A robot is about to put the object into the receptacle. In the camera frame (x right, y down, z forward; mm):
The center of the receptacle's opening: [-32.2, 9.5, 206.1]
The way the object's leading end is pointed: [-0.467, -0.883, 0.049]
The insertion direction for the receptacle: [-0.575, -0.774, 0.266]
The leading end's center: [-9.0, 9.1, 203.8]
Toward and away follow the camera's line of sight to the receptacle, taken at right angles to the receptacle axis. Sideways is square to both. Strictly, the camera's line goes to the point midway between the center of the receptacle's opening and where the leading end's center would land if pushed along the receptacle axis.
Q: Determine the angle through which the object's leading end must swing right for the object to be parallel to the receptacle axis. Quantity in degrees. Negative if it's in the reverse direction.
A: -7

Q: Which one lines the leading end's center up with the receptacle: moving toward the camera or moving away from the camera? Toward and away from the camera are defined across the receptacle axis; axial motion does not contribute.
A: away

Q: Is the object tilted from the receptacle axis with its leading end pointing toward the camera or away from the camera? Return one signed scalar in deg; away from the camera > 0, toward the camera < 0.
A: -13

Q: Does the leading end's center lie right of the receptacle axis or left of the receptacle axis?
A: right
